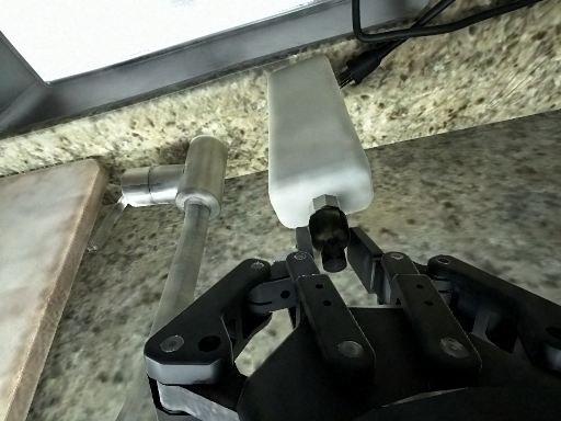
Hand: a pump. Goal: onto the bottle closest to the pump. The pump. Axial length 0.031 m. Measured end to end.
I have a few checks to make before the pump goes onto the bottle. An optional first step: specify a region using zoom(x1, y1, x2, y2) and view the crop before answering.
zoom(280, 170, 390, 280)
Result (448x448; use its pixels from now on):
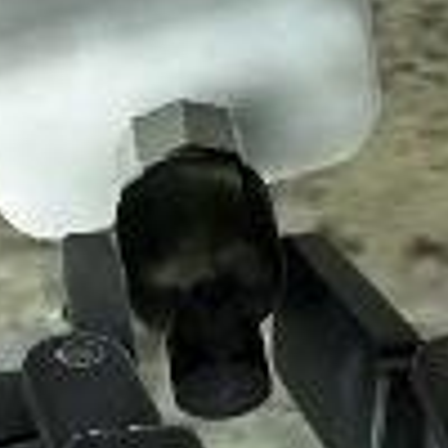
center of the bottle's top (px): (187, 189)
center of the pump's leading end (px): (192, 212)
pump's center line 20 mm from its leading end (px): (211, 326)
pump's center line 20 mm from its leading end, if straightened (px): (213, 324)
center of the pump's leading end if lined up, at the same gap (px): (189, 199)
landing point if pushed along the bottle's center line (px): (190, 202)
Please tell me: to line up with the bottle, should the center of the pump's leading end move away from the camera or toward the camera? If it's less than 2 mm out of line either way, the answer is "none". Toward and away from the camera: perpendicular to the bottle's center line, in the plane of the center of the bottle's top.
toward
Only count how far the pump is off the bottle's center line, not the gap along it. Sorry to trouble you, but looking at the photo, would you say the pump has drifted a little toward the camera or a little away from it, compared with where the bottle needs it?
away
